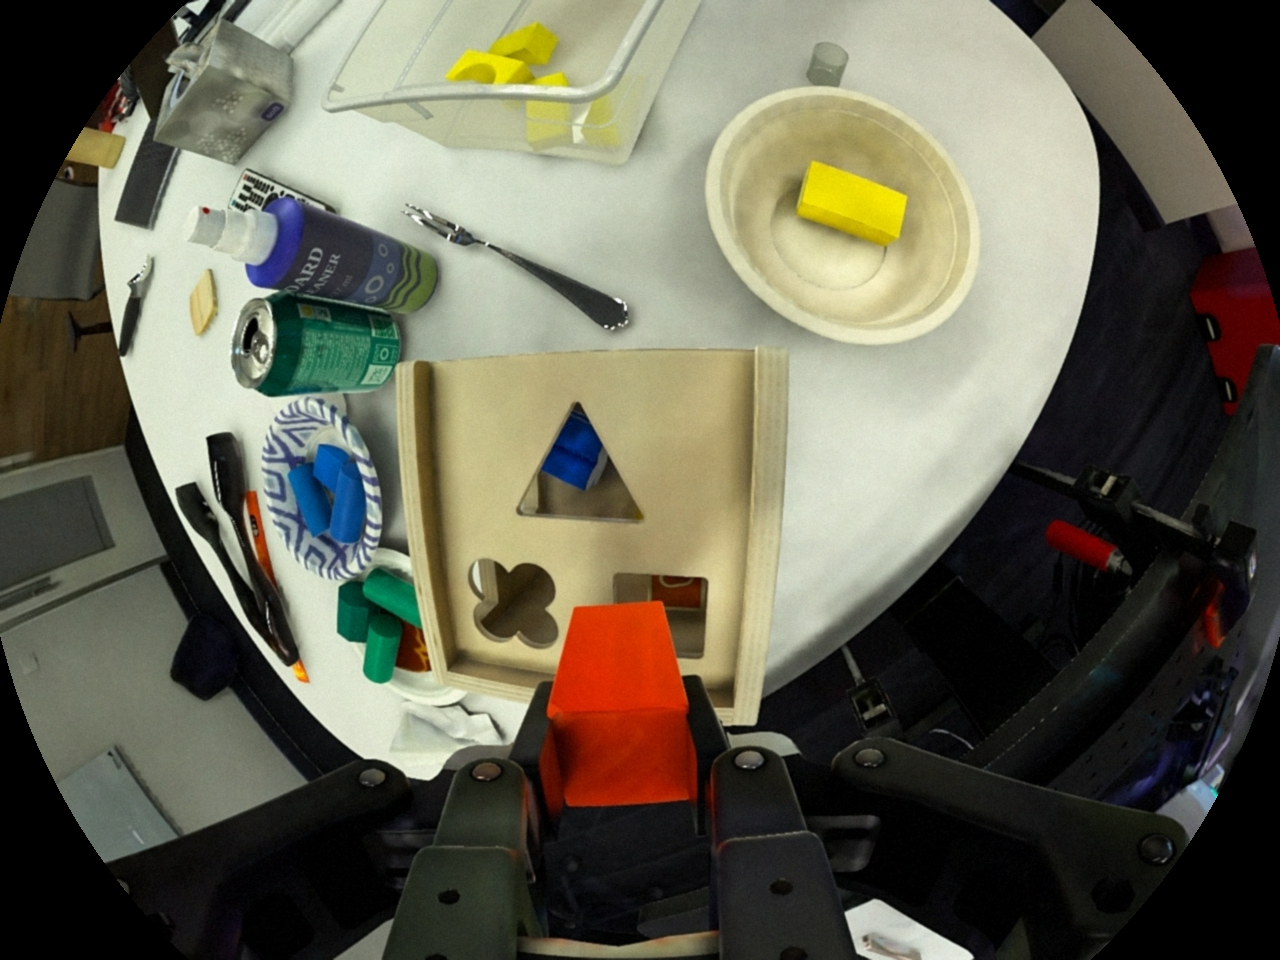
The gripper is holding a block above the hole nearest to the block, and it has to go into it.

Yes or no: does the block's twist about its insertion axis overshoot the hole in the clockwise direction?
No
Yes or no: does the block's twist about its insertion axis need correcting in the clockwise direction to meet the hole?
Yes
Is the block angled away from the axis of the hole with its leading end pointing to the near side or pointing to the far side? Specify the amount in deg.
8° to the far side
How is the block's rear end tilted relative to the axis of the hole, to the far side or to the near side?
Near side
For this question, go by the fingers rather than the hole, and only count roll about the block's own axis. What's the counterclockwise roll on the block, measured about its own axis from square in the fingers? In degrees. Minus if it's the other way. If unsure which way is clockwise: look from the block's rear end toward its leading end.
1
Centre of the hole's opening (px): (659, 617)
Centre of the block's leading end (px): (621, 642)
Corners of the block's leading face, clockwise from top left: (573, 605), (662, 598), (667, 675), (583, 682)
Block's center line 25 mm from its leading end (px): (622, 681)
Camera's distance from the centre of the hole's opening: 17.3 cm
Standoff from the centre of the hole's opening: 23.8 mm
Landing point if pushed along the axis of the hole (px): (633, 610)
